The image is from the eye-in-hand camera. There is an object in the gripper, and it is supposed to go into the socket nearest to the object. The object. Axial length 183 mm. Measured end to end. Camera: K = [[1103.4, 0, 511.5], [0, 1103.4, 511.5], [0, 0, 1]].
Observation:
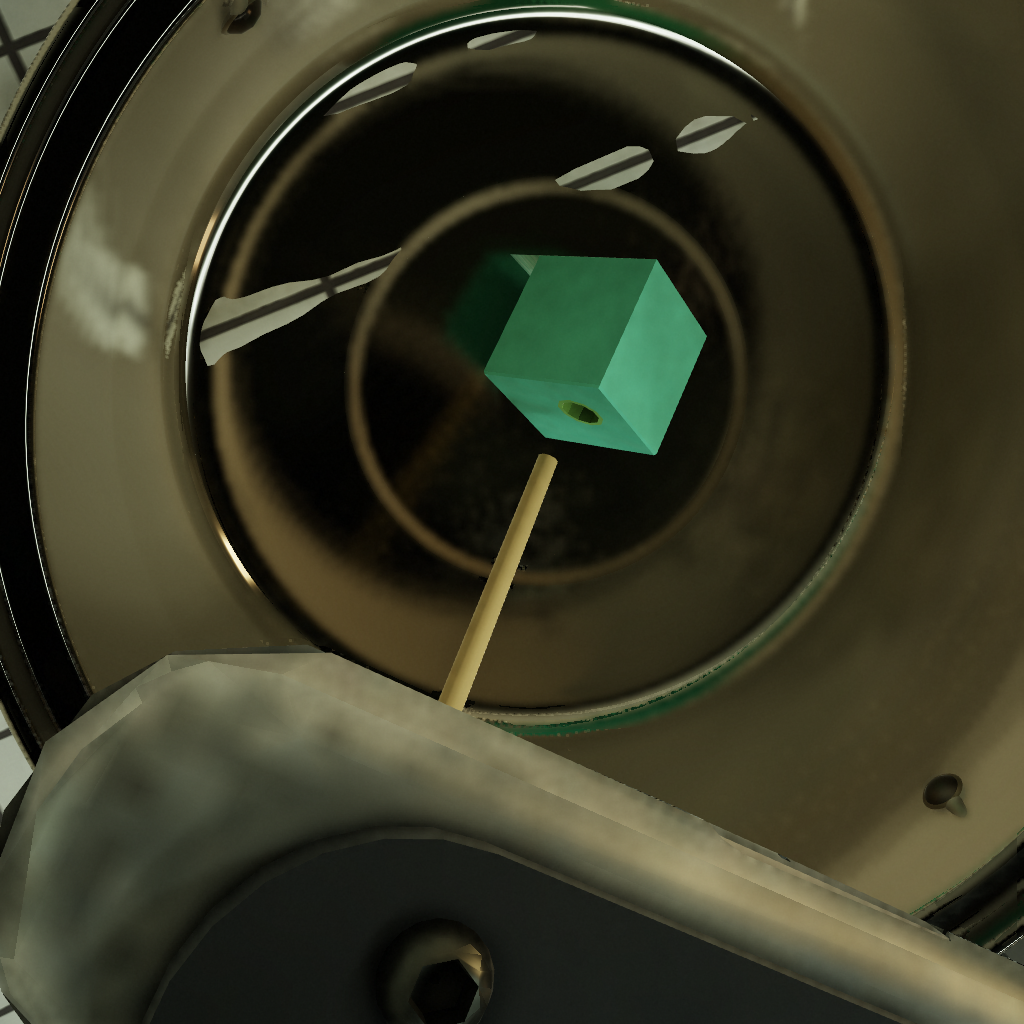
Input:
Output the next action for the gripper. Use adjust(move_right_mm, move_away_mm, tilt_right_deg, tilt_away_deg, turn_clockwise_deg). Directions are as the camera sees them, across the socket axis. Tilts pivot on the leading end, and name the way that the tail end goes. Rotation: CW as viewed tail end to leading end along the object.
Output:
adjust(2.1, -1.9, -3, 8, 0)

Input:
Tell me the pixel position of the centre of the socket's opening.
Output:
(580, 412)

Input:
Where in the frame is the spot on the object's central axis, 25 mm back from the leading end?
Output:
(506, 563)

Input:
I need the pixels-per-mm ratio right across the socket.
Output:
4.8

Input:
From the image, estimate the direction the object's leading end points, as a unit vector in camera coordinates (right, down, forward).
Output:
[0.35, -0.86, 0.38]

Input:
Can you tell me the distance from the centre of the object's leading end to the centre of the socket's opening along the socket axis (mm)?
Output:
11.7

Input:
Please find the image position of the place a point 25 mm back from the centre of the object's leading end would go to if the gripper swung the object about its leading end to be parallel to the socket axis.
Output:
(499, 565)

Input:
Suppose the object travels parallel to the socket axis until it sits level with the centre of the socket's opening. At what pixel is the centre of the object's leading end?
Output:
(569, 411)

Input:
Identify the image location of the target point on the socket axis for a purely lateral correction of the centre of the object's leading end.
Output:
(558, 460)

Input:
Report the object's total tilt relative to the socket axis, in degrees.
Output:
8
